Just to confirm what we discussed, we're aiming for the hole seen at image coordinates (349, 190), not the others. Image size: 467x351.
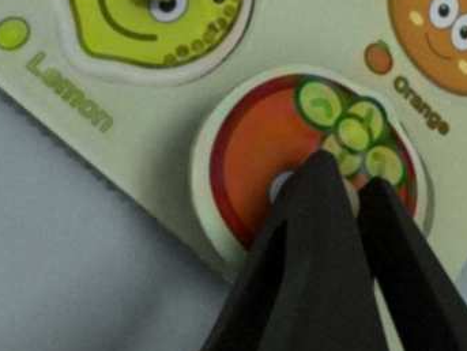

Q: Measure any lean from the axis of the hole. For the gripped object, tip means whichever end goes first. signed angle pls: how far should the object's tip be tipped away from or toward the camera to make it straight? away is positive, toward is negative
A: -3°
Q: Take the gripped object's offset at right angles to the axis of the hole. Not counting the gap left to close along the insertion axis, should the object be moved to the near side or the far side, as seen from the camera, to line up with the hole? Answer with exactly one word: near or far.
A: far
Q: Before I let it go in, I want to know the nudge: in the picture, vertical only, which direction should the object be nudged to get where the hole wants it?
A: Down
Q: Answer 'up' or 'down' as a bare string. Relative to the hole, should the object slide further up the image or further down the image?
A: down
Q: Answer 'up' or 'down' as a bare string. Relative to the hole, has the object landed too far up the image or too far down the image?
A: up
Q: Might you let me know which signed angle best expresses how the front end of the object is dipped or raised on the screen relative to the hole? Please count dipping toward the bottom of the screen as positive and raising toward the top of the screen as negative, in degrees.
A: -7°
